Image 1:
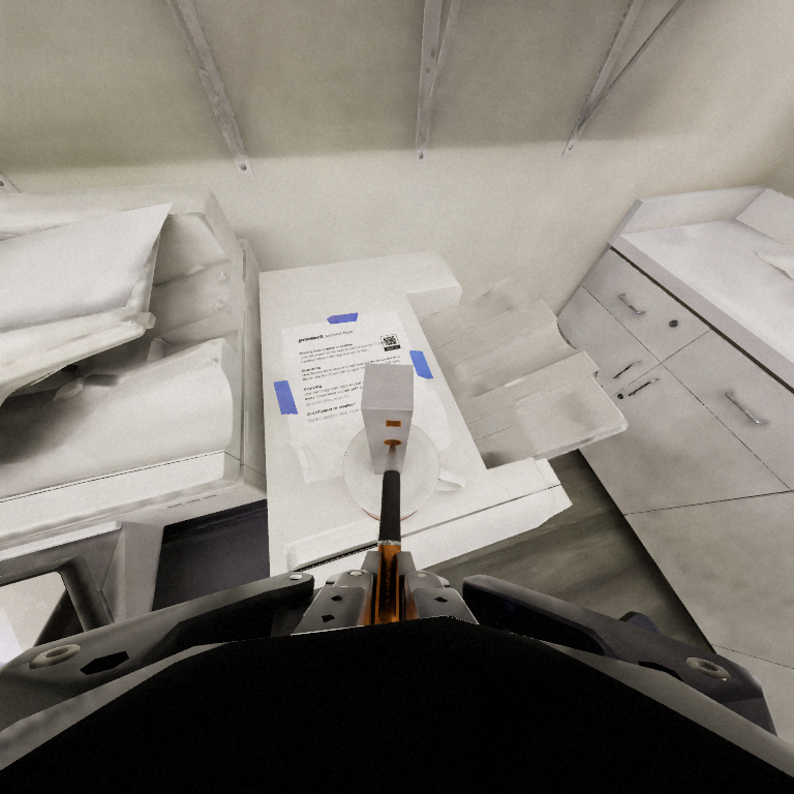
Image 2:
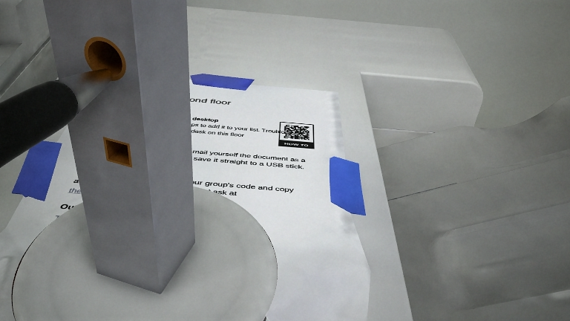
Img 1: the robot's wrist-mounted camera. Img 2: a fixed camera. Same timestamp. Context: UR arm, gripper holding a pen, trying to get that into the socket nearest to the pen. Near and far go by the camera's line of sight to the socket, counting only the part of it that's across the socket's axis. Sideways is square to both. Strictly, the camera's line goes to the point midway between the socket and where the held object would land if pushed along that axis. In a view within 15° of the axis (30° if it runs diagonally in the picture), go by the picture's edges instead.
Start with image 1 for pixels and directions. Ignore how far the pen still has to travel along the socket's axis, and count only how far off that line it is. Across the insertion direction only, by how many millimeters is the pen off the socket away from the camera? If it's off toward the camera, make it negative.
+4.3 mm

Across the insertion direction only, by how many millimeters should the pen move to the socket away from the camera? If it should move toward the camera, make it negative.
-4.3 mm

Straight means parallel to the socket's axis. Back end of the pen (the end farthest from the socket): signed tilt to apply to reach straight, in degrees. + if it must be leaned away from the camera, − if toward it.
7°
